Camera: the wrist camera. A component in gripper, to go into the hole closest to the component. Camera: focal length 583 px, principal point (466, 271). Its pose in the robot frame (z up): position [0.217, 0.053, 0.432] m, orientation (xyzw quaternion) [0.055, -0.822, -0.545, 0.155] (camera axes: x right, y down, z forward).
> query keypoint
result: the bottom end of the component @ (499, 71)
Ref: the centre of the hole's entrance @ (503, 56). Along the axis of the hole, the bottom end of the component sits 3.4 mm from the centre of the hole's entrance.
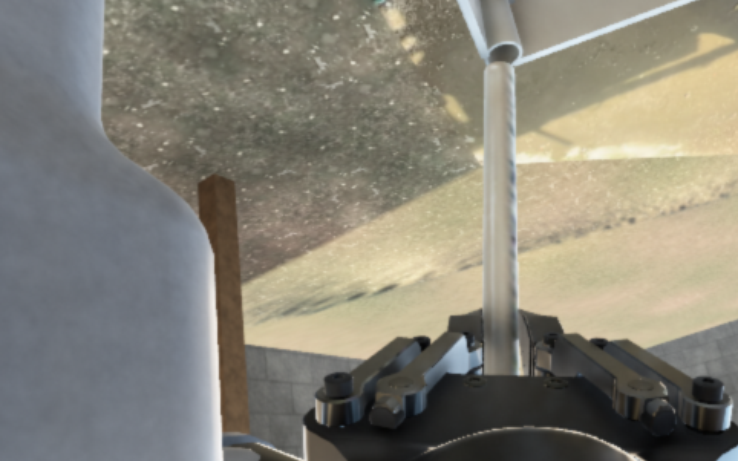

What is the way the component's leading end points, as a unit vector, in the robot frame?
[-0.20, -0.06, -0.98]
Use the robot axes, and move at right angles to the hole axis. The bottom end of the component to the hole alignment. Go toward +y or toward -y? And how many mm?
-y, 6.3 mm
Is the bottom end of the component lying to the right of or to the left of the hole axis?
left
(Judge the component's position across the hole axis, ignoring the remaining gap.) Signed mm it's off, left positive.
3.7 mm
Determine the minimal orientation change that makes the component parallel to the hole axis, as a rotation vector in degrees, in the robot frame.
[4, -12, 0]
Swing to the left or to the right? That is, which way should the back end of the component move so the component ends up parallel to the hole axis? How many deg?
right, 12°
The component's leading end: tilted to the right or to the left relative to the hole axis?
right
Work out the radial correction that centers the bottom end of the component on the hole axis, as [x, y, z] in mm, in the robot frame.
[-0.7, -6.3, 0.0]
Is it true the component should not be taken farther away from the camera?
Yes
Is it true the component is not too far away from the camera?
No
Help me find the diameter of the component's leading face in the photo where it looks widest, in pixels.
30 px
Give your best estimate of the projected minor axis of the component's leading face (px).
21 px
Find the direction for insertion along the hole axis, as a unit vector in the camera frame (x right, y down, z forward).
[-0.19, -0.91, 0.36]
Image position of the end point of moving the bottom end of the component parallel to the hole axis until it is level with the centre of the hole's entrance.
(497, 65)
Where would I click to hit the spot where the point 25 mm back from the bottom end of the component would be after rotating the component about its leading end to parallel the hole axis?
(511, 114)
